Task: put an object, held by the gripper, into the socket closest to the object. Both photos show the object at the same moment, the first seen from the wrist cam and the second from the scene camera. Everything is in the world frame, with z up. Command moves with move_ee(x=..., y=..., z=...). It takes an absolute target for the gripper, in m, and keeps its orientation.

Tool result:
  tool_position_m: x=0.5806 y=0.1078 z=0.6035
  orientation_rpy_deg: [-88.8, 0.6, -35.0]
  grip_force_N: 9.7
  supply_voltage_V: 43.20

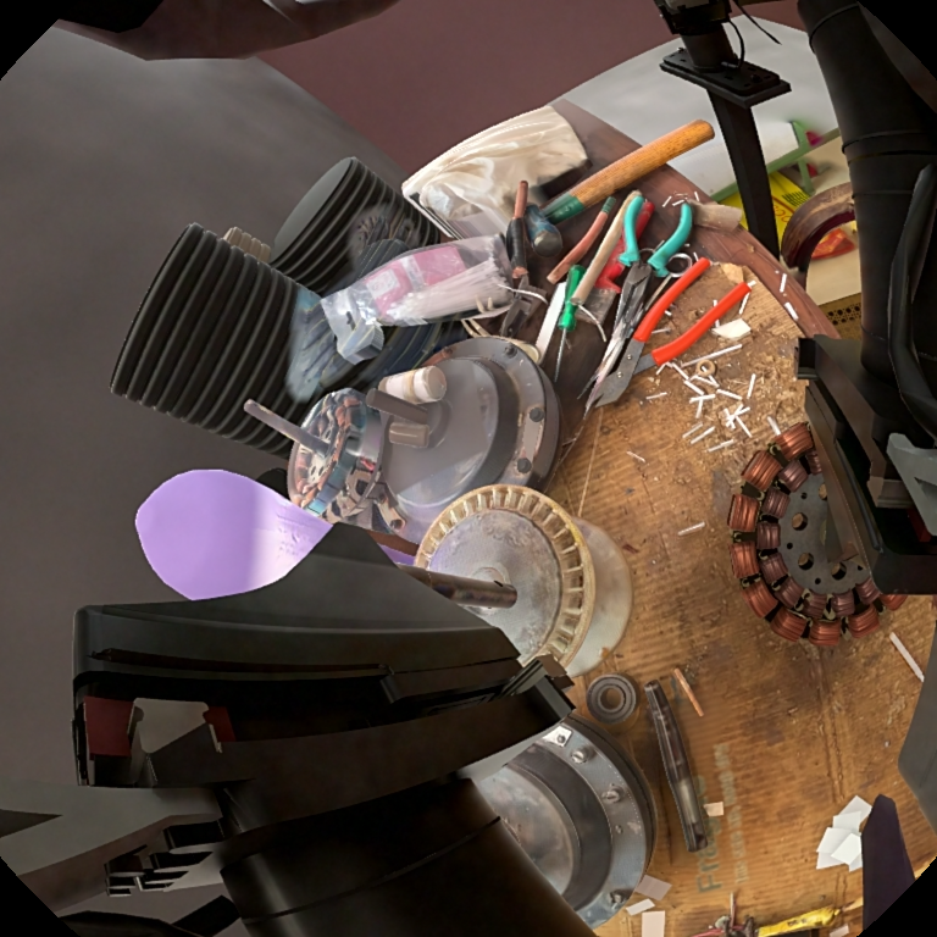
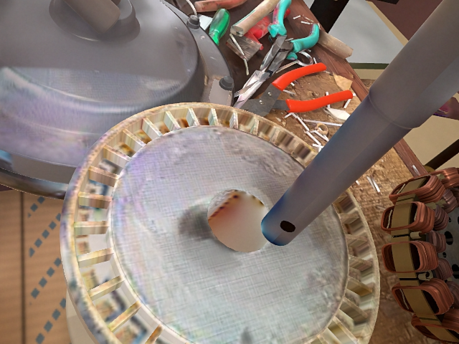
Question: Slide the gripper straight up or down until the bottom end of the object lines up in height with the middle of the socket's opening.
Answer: move_ee(x=0.5806, y=0.1078, z=0.6033)
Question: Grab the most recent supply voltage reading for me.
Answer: 43.20 V
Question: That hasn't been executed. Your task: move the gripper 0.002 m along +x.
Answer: move_ee(x=0.5826, y=0.1078, z=0.6035)
